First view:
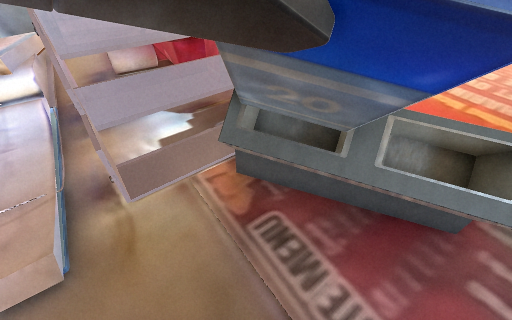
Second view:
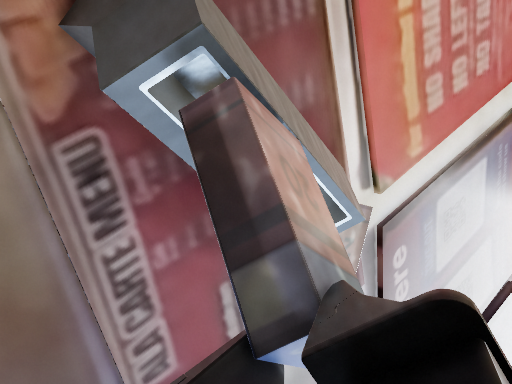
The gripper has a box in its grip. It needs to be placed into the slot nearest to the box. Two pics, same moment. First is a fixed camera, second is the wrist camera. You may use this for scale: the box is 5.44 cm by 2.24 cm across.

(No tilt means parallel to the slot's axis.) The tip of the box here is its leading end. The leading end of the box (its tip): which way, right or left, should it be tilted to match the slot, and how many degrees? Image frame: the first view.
Right, 8°

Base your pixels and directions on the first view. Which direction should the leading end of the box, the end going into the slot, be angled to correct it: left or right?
right

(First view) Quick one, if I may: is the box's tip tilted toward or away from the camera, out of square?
Away

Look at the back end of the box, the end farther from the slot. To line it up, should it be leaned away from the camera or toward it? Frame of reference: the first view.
Away

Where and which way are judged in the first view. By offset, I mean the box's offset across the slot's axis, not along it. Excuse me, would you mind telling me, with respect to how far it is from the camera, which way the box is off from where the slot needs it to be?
Too far from the camera

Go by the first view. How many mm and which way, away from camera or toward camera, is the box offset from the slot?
8 mm away from the camera.

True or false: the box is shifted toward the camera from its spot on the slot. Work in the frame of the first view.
False

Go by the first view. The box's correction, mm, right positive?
-3 mm
